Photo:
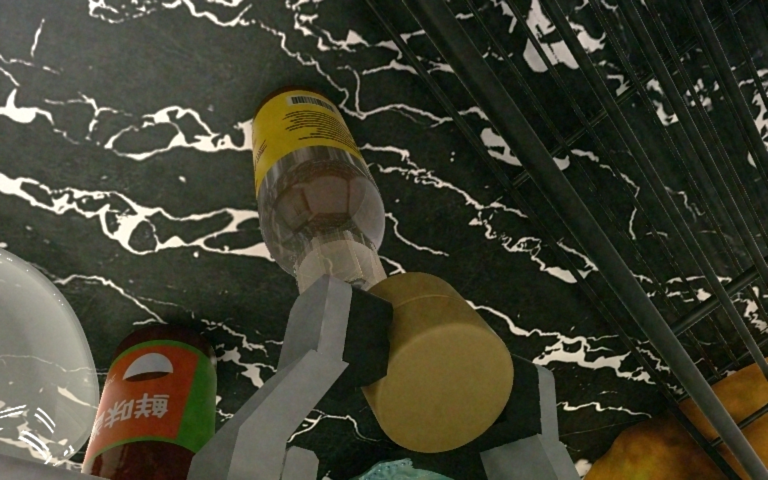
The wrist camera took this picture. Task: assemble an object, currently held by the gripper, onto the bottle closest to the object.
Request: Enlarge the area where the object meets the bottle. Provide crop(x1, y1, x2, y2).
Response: crop(200, 200, 470, 470)
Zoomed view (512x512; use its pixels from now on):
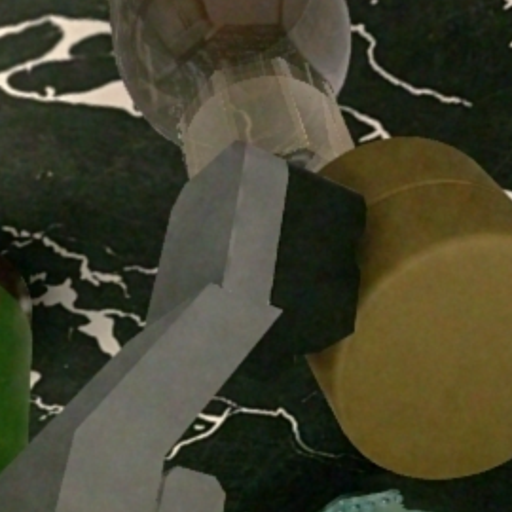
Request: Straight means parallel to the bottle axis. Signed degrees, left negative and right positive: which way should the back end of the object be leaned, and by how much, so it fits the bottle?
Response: -7°
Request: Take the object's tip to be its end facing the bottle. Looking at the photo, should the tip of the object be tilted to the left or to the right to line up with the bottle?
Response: To the right.
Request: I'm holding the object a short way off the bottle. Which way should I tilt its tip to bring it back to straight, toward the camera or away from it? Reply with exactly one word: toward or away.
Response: toward
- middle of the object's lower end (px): (389, 246)
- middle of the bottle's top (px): (284, 215)
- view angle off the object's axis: 33 degrees
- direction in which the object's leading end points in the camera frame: [-0.28, -0.33, 0.90]
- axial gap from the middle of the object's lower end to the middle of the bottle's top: 13.7 mm
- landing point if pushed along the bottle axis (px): (365, 185)
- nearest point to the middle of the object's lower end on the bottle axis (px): (302, 279)
